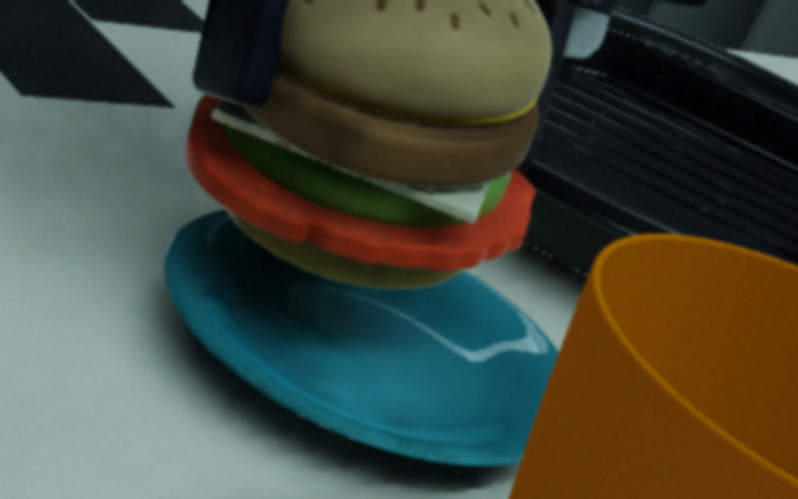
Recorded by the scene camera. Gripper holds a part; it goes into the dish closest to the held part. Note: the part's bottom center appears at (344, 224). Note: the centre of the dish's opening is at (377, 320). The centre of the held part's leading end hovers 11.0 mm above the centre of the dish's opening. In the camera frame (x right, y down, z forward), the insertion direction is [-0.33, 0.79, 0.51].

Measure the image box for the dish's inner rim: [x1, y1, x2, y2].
[187, 216, 560, 446]
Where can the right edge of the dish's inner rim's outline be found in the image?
(564, 401)
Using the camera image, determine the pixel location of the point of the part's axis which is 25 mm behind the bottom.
(373, 125)
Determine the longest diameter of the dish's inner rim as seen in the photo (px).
400
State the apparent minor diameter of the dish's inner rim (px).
180
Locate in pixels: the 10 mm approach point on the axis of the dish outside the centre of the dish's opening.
(394, 283)
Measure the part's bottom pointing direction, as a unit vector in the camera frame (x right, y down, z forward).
[-0.23, 0.80, 0.56]
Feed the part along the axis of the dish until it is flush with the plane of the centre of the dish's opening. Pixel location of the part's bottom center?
(327, 264)
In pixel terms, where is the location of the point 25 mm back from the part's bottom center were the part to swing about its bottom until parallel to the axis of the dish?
(384, 127)
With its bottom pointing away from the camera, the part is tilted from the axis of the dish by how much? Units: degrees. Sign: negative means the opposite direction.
3.5
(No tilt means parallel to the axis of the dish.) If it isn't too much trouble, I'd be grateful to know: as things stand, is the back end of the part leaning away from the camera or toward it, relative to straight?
Toward
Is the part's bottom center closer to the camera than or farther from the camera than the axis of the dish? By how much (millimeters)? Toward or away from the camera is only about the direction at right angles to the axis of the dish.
17.3 mm farther
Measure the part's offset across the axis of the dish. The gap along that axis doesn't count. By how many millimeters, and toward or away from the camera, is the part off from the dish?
17.3 mm away from the camera.
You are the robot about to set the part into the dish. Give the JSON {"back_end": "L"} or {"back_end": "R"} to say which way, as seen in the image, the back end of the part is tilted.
{"back_end": "L"}
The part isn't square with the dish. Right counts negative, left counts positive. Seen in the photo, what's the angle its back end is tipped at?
5.5°
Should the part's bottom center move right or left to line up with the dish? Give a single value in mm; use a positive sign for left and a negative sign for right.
-15.6
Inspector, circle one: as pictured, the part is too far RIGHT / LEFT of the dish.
Left
